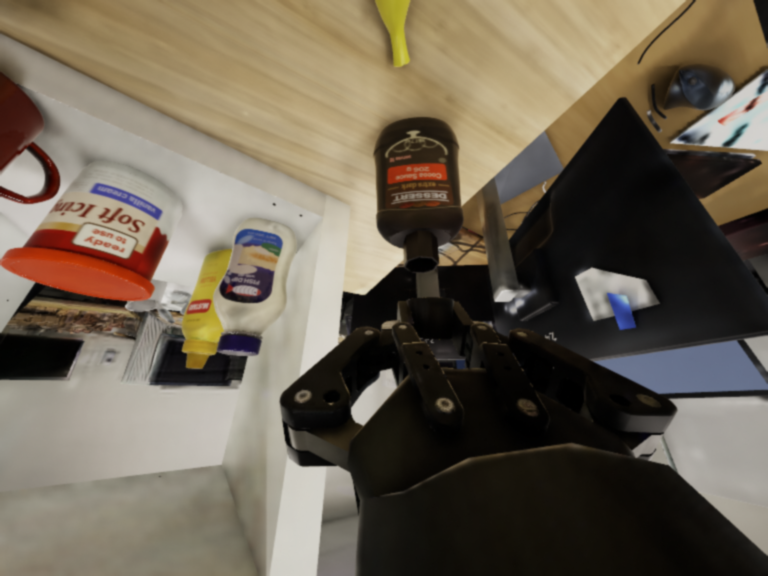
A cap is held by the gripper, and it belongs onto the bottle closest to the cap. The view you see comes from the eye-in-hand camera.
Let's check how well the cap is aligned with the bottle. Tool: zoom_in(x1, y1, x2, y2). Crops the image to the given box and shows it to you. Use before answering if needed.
zoom_in(360, 240, 480, 360)
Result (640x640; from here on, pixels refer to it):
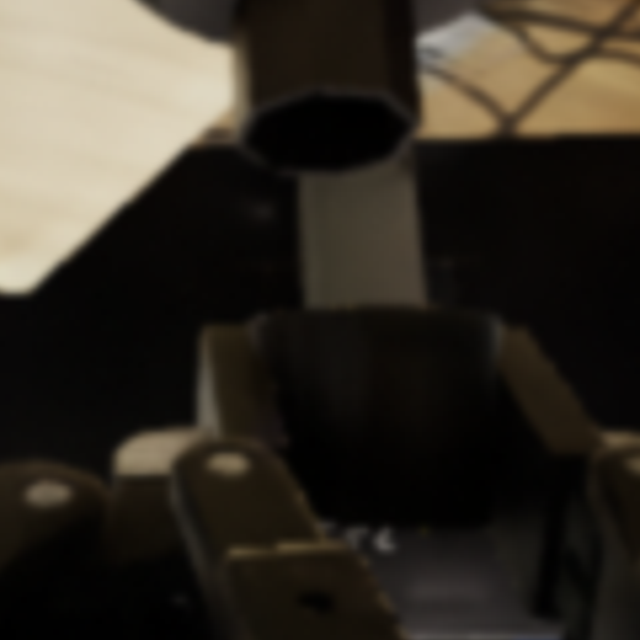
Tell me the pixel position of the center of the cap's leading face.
(371, 321)
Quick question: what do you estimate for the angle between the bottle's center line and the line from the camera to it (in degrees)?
61
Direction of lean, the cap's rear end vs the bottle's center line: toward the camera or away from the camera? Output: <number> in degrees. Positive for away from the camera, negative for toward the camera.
14
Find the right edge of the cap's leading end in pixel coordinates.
(498, 320)
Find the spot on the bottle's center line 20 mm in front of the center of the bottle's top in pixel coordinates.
(333, 265)
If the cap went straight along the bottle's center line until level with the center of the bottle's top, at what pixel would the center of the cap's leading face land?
(359, 133)
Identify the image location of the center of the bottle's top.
(326, 135)
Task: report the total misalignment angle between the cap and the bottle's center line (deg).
14
